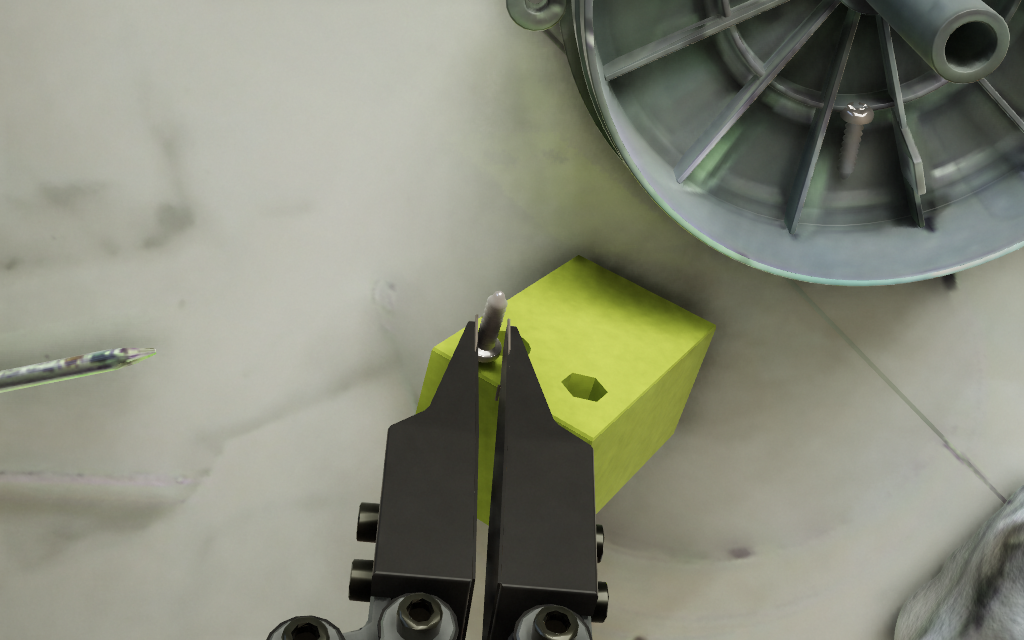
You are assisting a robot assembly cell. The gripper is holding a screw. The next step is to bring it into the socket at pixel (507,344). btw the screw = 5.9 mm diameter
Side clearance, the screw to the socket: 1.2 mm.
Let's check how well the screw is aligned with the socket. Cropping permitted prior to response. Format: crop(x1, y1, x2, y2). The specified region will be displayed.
crop(370, 240, 560, 430)
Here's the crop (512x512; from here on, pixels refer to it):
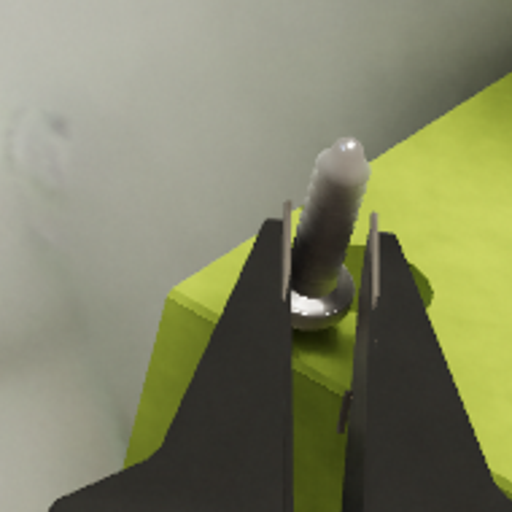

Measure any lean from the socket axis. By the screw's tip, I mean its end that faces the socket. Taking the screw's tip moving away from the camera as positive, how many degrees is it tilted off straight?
14.2°

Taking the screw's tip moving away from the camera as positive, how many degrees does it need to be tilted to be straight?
-14.2°

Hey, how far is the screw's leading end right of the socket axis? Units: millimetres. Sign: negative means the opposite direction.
-3.8

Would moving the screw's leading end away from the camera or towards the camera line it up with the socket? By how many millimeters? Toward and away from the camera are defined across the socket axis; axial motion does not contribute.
7.8 mm away

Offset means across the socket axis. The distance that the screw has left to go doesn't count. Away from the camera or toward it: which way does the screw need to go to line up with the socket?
away

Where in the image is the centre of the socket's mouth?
[370, 281]

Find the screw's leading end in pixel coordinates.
[302, 304]

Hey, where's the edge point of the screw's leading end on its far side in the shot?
[312, 271]

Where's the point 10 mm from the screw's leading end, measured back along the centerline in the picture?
[334, 196]

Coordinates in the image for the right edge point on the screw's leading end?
[348, 318]

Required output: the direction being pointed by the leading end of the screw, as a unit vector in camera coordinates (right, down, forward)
[-0.21, 0.68, 0.70]

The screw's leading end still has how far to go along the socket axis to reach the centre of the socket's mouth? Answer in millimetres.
1.8 mm

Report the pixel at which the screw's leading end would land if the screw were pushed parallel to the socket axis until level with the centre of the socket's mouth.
[296, 327]
